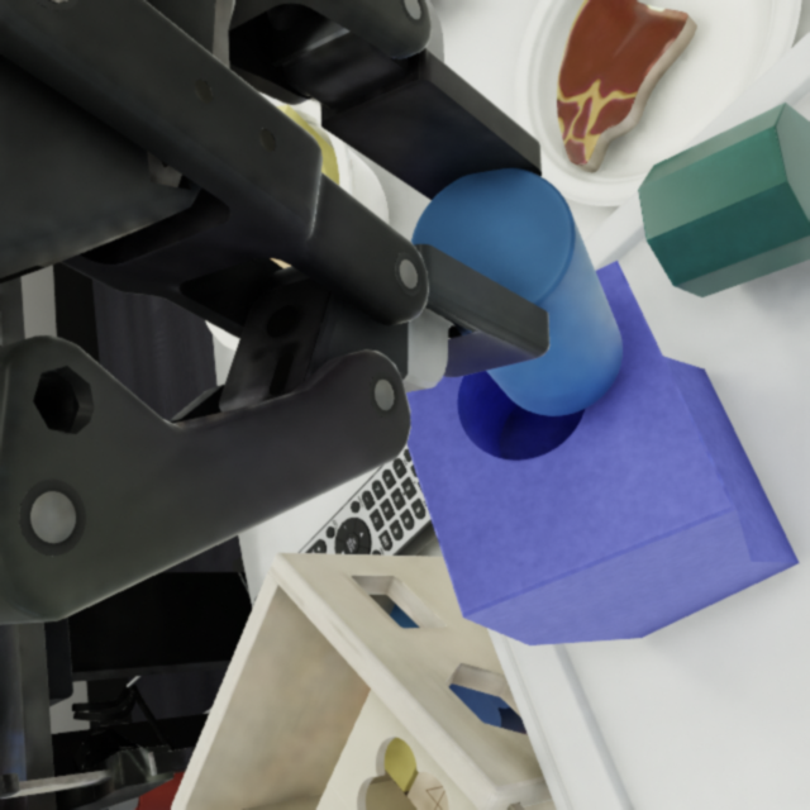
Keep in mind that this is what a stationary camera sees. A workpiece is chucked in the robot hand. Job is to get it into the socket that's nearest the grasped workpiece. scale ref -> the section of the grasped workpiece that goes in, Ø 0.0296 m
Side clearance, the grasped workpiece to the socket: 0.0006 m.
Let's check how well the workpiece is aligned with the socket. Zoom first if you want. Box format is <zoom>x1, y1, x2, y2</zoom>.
<zoom>370, 130, 770, 530</zoom>
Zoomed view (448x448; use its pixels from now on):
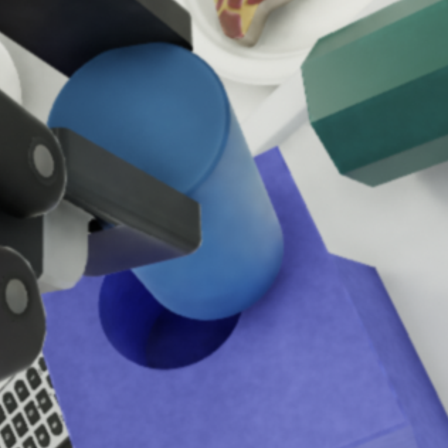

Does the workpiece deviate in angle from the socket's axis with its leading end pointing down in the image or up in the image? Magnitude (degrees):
up, 3°

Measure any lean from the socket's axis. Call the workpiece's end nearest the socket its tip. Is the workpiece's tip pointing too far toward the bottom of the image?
No

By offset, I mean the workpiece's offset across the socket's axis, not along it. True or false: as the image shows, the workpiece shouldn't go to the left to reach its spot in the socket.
False

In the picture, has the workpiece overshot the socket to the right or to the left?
It has overshot to the right.

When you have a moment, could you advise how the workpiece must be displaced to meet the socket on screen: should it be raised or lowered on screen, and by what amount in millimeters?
Lowered, 8.3 mm

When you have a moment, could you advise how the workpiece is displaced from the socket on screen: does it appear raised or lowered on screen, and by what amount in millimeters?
Raised, 8.3 mm

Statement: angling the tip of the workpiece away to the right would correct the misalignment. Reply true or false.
true

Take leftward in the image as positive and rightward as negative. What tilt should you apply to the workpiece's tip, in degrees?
-2°

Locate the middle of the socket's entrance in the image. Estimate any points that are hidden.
(169, 297)

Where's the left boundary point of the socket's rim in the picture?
(98, 307)

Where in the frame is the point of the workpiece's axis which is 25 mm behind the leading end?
(184, 206)

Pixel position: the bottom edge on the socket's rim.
(172, 369)

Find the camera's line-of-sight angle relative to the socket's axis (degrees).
25°

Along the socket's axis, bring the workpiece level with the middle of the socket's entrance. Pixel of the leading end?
(212, 254)

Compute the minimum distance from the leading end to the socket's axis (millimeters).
12.5 mm
